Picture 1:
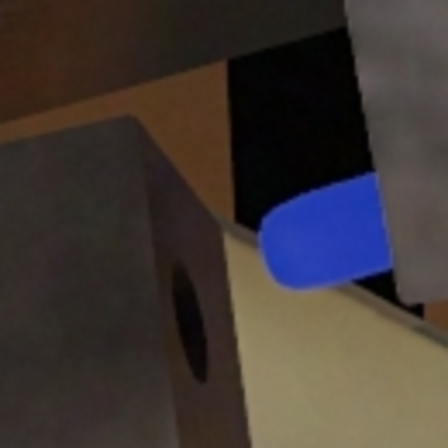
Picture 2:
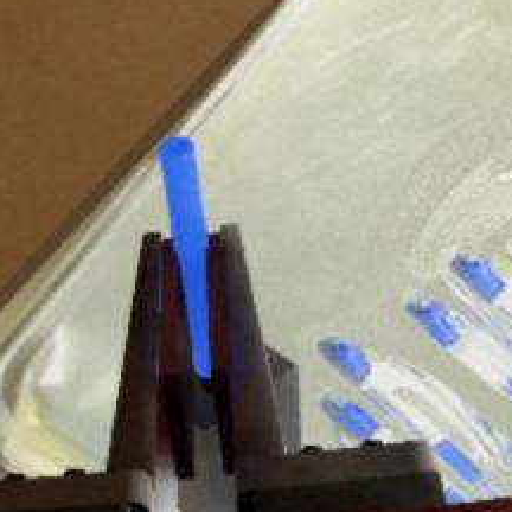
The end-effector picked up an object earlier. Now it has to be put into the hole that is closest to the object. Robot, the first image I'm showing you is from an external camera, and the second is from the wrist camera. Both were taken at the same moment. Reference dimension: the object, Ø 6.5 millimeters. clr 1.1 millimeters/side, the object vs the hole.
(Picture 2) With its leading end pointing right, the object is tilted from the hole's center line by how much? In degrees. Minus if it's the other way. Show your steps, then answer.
Leading end at (209, 370)
50 mm back along its center line: (180, 174)
If it were straight, that would be at (186, 163)
The difference has a component of 6.4 px left
At about 5.77 px/mm, that's 6.4 / 5.77 = 1.1 mm
Its rear end leans asin(1.1 / 50) = 1° that way, so its leading end points right
So: 1
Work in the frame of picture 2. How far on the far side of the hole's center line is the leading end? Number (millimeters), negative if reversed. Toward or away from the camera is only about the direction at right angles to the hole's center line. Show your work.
Picture 2: leading end at (209, 370), hole at (221, 381)
Picture 1: leading end at (266, 254), hole at (190, 322)
Let g be the gap along the axis, d the offset away from picture 2's camera, and s the offset to the right in picture 2
s ≈ -2.1 mm
In picture 2 it looks 2.5 mm out along the axis: 0.72 g + 0.7 d = 2.5
In picture 1 it looks -3.3 mm across the axis (down is positive): 0.85 d + 0.53 s = -3.3
Solving: g = 6.0 mm, d = -2.6 mm
So: -2.6
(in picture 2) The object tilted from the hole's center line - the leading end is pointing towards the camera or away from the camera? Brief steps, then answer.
If it were straight, the object would be seen about 46° from end-on
It's seen about 43° from end-on
Its rear end leans 46 - 43 = 3° towards the camera, so its leading end points away from the camera
So: away
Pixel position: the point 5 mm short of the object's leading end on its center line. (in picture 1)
(337, 234)
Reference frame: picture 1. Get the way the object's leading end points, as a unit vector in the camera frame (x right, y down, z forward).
[-0.93, 0.23, 0.27]
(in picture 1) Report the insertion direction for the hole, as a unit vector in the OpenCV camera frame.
[-0.95, 0.17, 0.25]
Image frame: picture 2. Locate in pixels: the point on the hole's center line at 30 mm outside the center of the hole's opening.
(209, 269)
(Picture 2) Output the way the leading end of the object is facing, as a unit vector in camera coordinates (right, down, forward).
[0.11, 0.72, 0.68]
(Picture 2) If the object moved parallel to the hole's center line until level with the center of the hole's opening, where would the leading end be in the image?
(212, 391)
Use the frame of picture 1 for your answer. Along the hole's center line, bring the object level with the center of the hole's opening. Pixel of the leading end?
(181, 273)
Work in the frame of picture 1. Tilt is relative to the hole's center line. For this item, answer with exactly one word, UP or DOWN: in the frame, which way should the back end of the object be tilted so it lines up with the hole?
DOWN
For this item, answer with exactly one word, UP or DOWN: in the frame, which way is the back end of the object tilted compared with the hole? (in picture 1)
UP
